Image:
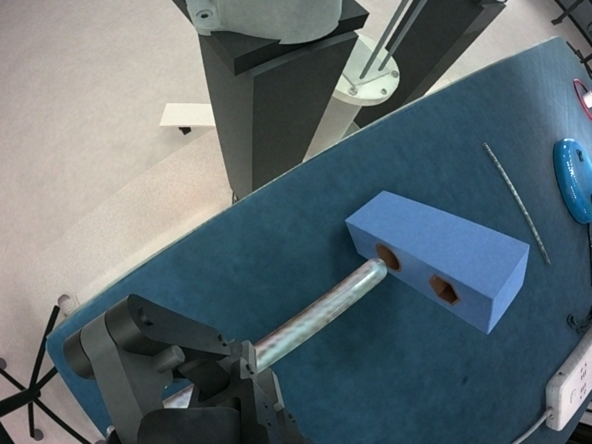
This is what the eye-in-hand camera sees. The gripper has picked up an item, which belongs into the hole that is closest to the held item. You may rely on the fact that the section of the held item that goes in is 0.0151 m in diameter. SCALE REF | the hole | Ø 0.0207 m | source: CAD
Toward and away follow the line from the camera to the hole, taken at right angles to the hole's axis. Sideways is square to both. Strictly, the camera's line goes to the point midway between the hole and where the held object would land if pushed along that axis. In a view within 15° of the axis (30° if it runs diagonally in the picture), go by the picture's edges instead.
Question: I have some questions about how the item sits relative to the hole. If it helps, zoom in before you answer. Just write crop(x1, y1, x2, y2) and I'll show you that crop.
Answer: crop(310, 220, 410, 320)
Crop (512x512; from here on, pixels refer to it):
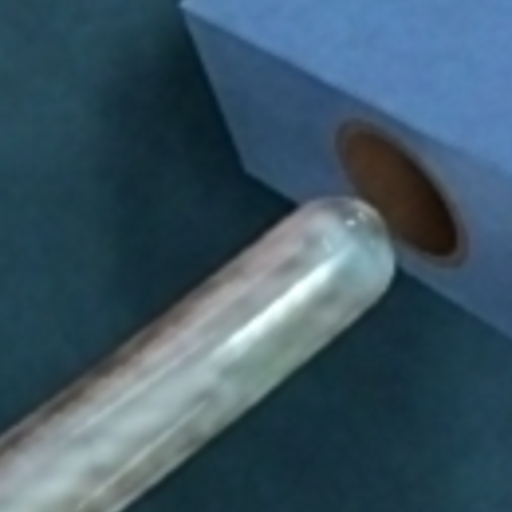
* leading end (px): [376, 222]
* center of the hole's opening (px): [400, 195]
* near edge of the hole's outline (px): [425, 173]
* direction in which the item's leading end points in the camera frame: [0.80, -0.52, 0.29]
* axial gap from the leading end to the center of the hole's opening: 6 mm
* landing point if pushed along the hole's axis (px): [410, 192]
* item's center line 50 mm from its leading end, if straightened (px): [72, 476]
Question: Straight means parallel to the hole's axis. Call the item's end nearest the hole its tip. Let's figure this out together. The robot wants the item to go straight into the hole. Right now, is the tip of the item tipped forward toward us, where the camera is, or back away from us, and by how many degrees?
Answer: Back away from us, 5 degrees.
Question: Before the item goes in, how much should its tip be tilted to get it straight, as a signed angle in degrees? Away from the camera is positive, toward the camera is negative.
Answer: -5°
